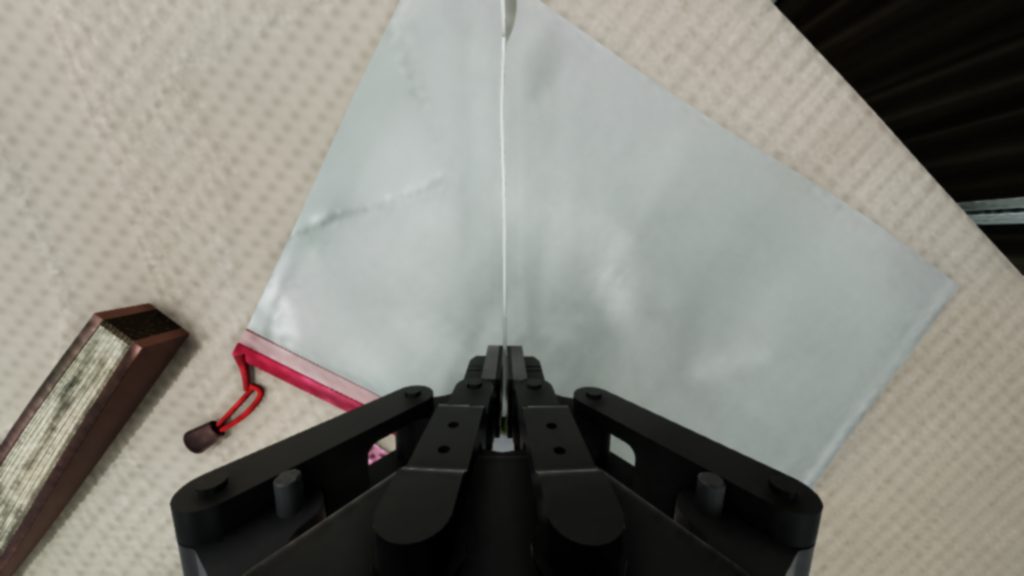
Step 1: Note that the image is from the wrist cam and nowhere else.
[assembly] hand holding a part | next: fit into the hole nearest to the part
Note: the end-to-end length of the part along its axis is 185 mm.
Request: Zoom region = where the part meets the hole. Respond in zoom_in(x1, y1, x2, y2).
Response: zoom_in(430, 330, 570, 470)
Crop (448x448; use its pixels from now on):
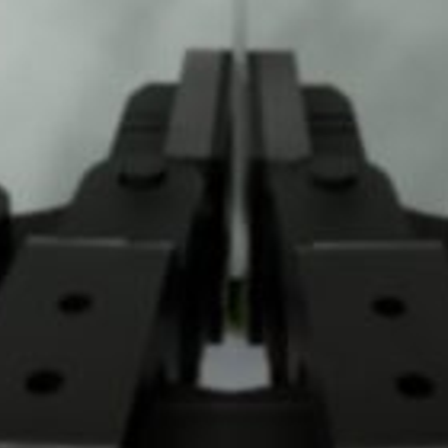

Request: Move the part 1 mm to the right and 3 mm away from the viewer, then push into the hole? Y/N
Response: No. Tilt the part's tail end 14 degrees to the right and 4 degrees away from the viewer, pivoting on its leading end. Then make that move, and guide it straight in.

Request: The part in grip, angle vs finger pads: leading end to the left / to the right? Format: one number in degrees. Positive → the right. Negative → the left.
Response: 1
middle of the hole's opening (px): (235, 298)
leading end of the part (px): (236, 273)
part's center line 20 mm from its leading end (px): (236, 140)
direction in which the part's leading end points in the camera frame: [0.00, 0.99, 0.16]
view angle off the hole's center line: 62 degrees
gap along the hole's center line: 5 mm
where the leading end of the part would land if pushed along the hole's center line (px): (227, 305)
